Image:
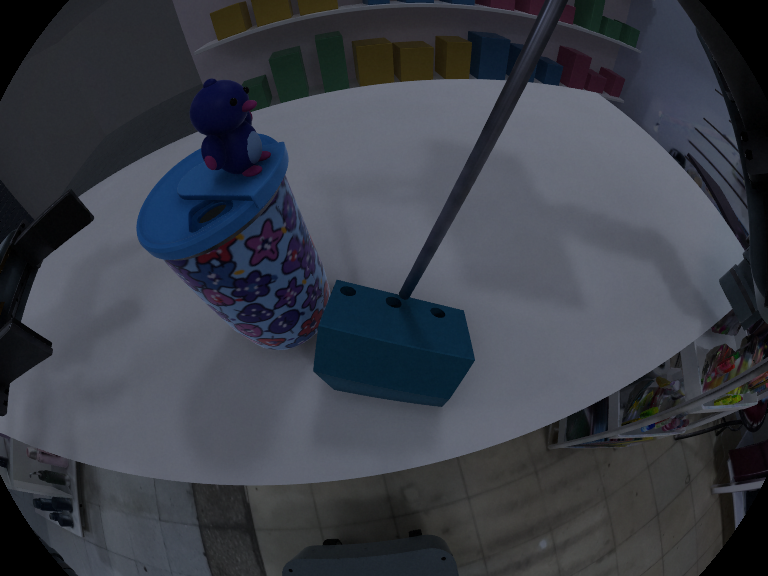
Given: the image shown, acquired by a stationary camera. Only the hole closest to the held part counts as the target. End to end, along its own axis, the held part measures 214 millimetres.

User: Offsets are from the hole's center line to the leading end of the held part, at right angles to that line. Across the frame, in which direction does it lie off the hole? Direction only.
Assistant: right

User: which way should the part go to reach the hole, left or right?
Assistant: left

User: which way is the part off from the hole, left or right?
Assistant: right

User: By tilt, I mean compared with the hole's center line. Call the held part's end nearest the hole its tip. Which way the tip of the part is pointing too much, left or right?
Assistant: It points too much to the left.

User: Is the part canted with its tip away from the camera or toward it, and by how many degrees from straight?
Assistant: Tip away from the camera, 19°

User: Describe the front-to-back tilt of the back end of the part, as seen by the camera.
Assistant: Leaning toward the camera

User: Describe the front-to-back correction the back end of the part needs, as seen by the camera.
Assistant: Leaning away from the camera

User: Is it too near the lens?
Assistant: No

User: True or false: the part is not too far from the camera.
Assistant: False

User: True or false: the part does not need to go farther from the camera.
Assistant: True
